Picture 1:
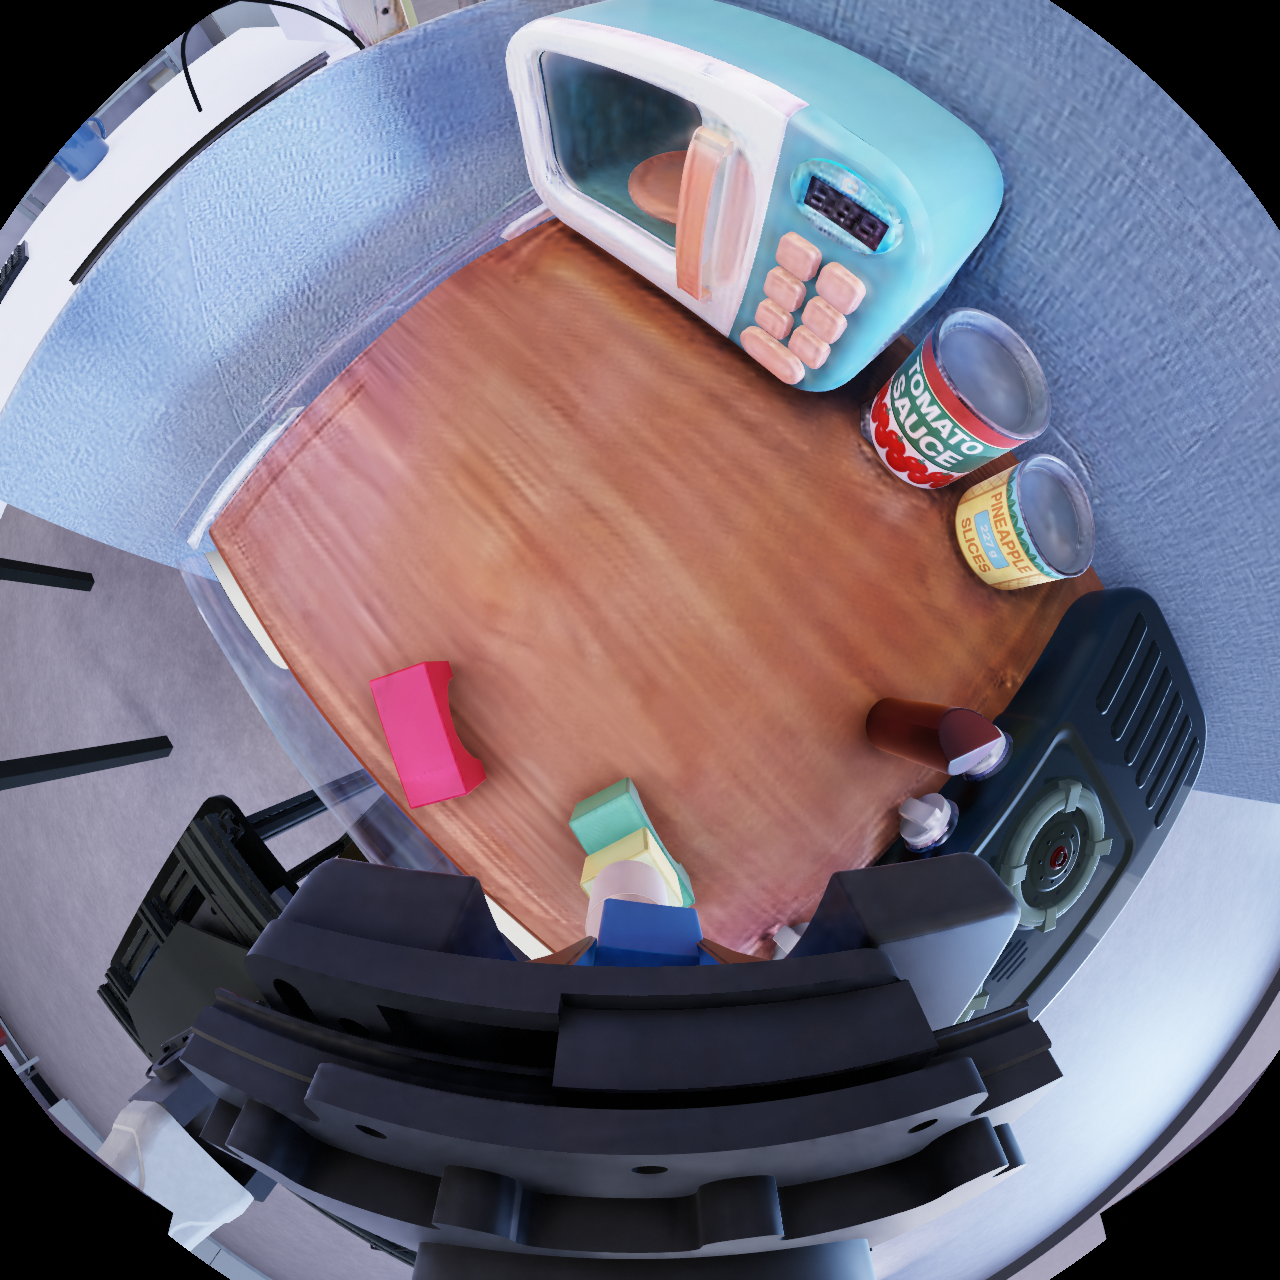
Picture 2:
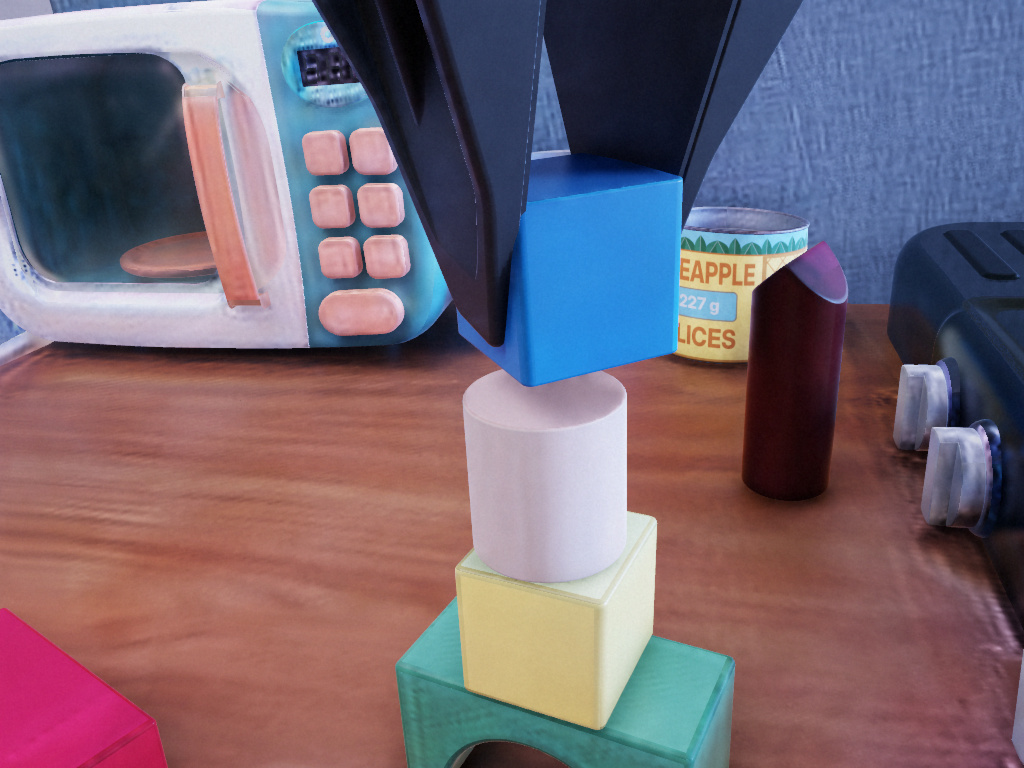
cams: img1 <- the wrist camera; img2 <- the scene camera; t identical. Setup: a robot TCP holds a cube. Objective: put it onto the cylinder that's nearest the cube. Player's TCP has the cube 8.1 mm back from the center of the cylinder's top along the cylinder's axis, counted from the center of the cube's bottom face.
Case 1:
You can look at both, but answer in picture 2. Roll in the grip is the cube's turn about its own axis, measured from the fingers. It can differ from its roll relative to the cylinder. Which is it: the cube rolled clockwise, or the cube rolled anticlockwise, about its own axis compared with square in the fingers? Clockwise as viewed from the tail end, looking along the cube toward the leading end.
Clockwise
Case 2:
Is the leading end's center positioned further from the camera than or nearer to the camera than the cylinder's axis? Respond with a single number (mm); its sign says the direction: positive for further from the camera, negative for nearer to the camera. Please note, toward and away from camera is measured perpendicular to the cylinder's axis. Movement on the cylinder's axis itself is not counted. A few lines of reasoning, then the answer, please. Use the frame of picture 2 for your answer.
Picture 2: leading end at (564, 341), cylinder at (544, 393)
Picture 1: leading end at (644, 941), cylinder at (628, 930)
Let g be the gap along the axis, d the offset away from picture 2's camera, and s the offset to the right in picture 2
s ≈ 3.8 mm
In picture 2 it looks 8.7 mm out along the axis: 0.91 g + 0.41 d - 0.01 s = 8.7
In picture 1 it looks 3.6 mm out along the axis: 0.5 g - 0.71 d + 0.49 s = 3.6
Solving: g = 8.1 mm, d = 3.3 mm
So: +3.3
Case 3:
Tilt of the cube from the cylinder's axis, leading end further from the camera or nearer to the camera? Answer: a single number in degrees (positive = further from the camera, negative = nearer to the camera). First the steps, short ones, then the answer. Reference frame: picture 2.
If it were straight, the cube would be seen about 69° from end-on
It's seen about 68° from end-on
Its tail end leans 69 - 68 = 1° nearer to the camera, so its leading end points further from the camera
So: +1
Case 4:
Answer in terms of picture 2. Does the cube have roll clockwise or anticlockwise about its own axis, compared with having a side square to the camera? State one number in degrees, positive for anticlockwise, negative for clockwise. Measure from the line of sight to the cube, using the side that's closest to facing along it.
+27
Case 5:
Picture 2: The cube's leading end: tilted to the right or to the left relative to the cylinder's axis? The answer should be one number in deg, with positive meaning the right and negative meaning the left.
0
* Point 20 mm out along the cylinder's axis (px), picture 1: (628, 962)
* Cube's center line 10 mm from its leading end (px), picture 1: (644, 957)
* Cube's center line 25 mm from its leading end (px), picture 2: (560, 199)
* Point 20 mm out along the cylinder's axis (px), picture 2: (540, 282)
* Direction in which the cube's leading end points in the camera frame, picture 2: [0.05, 0.91, 0.41]
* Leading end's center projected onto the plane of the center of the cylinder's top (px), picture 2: (565, 384)
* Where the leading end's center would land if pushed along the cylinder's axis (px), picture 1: (643, 929)
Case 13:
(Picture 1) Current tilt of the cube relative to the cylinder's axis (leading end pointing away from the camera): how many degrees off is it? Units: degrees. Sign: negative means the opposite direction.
-1
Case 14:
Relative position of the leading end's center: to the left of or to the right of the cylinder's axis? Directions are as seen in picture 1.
Right
